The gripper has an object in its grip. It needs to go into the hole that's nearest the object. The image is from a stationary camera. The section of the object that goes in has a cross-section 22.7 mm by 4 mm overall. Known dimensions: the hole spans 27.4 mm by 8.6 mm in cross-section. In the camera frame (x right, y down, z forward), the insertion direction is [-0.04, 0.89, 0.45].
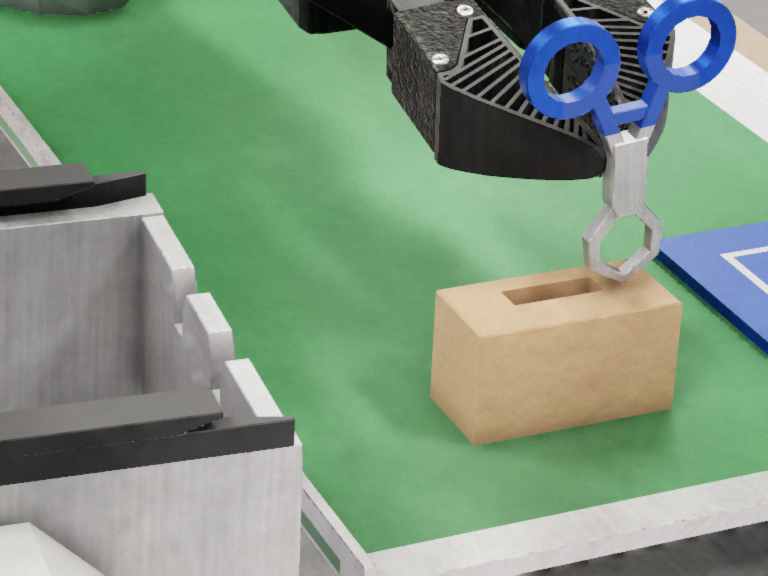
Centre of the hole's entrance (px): (552,290)
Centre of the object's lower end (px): (621,279)
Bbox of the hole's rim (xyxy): [500, 276, 604, 305]
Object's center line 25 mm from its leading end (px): (623,200)
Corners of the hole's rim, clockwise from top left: (500,291), (589,276), (604,290), (514,305)
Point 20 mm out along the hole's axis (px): (557,225)
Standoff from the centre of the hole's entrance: 4 mm
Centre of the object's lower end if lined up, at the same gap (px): (553,278)
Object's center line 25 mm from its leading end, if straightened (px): (628,196)
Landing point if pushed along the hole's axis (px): (619,291)
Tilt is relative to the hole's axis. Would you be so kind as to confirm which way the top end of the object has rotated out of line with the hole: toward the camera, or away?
Toward
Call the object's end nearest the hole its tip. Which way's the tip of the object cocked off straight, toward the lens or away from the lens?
Away
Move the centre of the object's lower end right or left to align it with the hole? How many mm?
18 mm left
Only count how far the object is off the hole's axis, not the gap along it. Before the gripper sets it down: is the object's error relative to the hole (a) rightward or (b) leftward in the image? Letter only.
a
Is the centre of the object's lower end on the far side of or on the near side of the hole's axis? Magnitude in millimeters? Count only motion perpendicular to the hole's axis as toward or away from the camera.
3 mm to the far side
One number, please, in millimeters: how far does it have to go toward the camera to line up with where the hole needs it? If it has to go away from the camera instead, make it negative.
+3 mm
